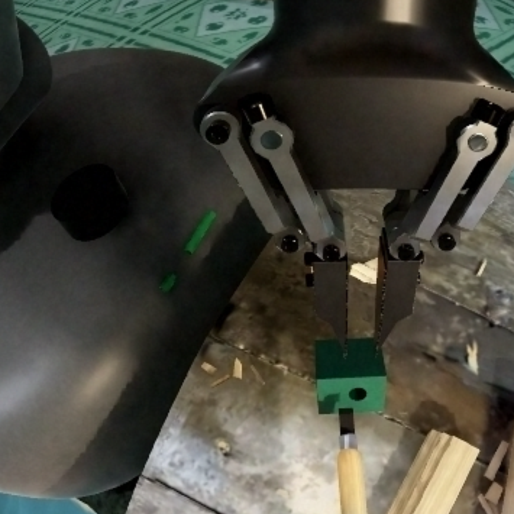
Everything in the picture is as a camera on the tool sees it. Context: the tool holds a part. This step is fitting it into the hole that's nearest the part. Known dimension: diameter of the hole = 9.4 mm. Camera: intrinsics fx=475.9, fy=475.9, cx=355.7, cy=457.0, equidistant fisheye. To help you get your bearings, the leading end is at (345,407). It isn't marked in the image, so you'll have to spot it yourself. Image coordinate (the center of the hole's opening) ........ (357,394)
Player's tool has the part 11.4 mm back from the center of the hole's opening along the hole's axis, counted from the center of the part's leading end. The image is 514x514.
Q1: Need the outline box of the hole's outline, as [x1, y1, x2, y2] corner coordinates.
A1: [348, 387, 367, 400]

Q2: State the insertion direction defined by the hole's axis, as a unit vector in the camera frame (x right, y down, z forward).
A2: [-0.07, -0.79, 0.61]

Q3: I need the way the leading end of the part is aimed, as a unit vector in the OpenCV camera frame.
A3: [-0.08, -0.99, 0.10]

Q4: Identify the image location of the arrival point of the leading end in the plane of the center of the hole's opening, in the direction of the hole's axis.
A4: (344,391)

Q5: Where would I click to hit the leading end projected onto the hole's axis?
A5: (359,410)

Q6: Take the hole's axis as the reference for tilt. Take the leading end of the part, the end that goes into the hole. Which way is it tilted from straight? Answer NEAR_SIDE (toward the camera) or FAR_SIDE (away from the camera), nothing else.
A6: NEAR_SIDE

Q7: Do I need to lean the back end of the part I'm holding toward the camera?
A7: Yes.

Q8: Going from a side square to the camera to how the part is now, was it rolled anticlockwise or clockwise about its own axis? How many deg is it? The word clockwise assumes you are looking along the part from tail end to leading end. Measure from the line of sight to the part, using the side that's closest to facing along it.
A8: Hard to tell from this view: probably between 6° clockwise and 22° anticlockwise. I'd look again from closer, or from another side.

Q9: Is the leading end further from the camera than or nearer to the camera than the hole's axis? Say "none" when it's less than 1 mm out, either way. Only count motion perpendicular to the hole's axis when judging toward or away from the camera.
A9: Nearer

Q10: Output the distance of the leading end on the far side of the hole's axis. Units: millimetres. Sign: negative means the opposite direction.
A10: -3

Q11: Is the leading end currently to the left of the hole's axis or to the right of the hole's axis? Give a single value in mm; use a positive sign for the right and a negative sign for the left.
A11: -7

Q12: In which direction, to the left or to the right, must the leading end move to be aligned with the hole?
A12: Right
